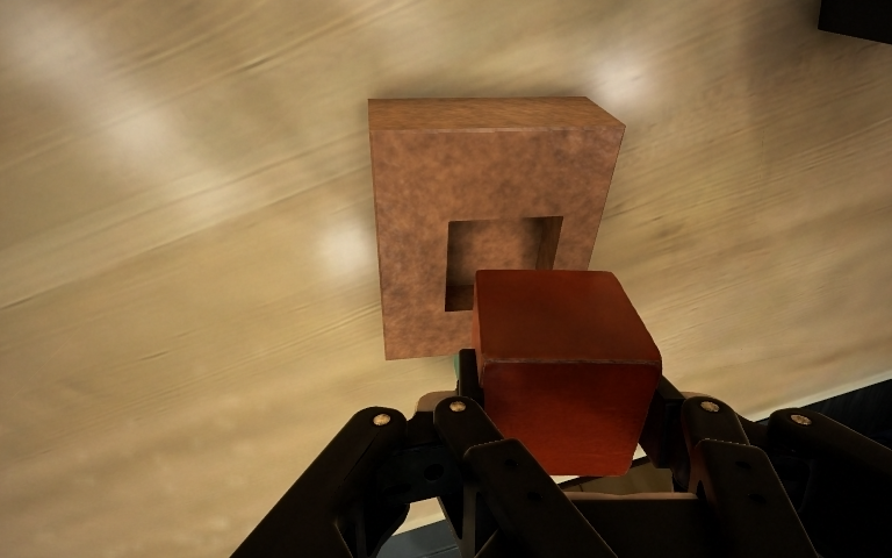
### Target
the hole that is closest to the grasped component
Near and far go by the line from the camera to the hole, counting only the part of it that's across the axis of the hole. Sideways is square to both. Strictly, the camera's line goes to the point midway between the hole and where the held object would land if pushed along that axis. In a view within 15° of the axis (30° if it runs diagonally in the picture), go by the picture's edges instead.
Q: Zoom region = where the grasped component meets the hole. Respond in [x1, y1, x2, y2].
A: [310, 180, 660, 530]
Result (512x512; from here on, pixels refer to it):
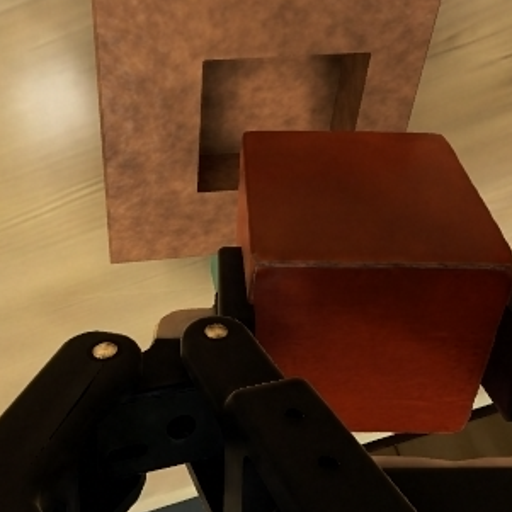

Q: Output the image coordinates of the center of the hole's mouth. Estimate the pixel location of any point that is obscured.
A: (279, 126)

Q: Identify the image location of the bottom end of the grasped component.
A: (331, 210)

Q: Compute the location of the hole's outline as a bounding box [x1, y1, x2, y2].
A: [197, 52, 371, 193]

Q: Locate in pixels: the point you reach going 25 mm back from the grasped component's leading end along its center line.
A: (347, 273)

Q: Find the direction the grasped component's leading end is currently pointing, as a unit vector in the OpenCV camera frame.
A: [0.01, -0.52, 0.85]

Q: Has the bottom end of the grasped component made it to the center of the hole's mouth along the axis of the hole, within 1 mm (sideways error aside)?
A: No

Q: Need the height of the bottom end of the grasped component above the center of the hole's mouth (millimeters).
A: 42

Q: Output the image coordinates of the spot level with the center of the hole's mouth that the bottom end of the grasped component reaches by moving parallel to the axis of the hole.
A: (291, 122)

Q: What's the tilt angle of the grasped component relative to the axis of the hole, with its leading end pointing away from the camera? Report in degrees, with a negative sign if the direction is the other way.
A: 9

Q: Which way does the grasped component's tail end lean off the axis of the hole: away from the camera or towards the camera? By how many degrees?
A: 9° towards

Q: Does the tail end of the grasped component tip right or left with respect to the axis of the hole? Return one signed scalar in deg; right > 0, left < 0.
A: -6

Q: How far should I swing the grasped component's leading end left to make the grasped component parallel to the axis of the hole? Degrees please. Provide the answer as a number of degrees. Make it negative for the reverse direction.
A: 6

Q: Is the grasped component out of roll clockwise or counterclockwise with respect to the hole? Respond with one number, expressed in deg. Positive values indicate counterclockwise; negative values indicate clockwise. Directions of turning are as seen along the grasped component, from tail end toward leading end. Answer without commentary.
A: 1
